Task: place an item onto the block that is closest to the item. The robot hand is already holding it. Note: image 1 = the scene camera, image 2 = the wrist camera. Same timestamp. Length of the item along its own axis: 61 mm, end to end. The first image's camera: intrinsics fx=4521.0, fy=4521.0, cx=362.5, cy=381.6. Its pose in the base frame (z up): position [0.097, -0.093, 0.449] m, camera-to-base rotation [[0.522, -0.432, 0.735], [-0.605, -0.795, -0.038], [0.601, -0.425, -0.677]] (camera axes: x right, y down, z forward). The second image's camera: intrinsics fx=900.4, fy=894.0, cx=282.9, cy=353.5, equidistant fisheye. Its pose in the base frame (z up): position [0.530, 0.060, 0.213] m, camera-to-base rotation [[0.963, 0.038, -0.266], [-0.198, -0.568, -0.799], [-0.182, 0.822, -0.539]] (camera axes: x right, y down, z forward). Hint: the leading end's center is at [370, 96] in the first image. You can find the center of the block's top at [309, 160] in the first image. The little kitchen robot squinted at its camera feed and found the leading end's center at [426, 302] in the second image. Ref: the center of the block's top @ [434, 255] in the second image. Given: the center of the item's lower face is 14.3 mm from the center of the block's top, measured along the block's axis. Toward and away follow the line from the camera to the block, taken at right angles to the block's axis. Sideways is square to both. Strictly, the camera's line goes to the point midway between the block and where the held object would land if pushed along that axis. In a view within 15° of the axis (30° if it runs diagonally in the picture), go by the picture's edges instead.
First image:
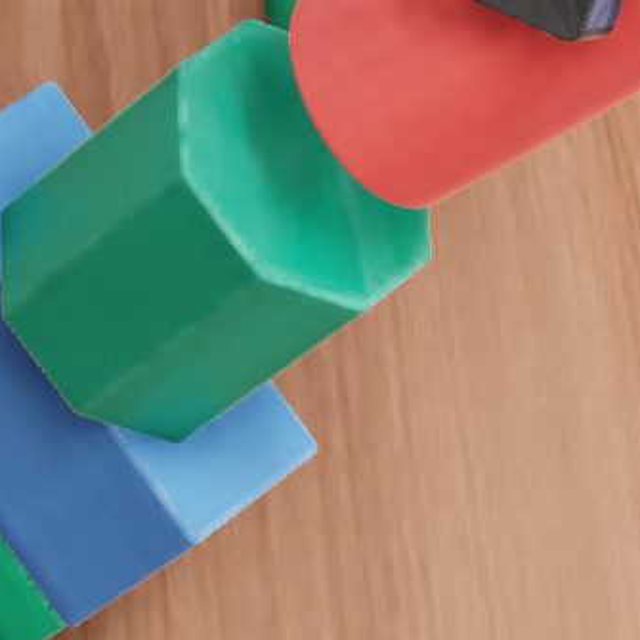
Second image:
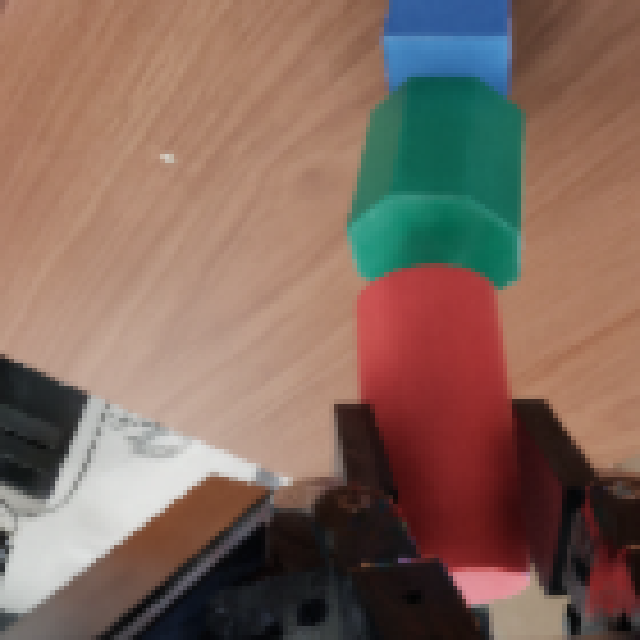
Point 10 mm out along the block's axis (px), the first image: [358, 122]
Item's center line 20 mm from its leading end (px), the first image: [498, 24]
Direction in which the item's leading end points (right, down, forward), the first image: [-0.75, 0.39, 0.54]
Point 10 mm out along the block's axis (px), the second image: [430, 291]
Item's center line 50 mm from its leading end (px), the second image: [445, 534]
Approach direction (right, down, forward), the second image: [0.18, -0.82, 0.54]
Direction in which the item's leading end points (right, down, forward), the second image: [0.00, -0.88, 0.47]
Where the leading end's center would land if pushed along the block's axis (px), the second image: [432, 251]
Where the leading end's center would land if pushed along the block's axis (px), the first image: [299, 152]
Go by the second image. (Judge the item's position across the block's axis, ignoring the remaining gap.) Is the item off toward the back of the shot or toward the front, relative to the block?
Toward the front
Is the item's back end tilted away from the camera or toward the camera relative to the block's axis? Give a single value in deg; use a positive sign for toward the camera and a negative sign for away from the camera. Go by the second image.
-6
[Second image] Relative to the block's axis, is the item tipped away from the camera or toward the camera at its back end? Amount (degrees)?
Away, 6 degrees
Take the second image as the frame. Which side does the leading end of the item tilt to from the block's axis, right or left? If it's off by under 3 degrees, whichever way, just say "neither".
Left
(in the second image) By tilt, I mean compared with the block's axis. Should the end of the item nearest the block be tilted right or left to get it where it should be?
right
